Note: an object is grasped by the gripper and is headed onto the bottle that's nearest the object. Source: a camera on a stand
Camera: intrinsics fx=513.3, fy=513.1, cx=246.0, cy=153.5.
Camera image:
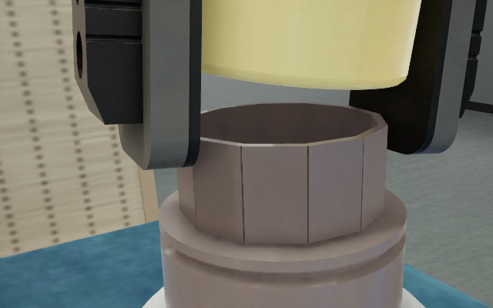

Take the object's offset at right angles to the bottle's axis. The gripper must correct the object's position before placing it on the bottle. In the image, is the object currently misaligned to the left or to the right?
To the right
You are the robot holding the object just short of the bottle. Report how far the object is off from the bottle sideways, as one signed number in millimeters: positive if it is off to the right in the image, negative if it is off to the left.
+0.7 mm
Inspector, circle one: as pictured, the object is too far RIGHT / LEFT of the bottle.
Right
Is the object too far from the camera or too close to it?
Too far from the camera, by 4.4 mm.
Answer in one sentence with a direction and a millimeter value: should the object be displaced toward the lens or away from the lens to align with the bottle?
It should be displaced 4.4 mm toward the lens.
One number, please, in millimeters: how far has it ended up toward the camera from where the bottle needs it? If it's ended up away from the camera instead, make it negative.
-4.4 mm
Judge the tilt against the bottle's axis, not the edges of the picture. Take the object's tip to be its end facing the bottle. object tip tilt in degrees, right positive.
-7
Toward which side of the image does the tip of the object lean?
Left
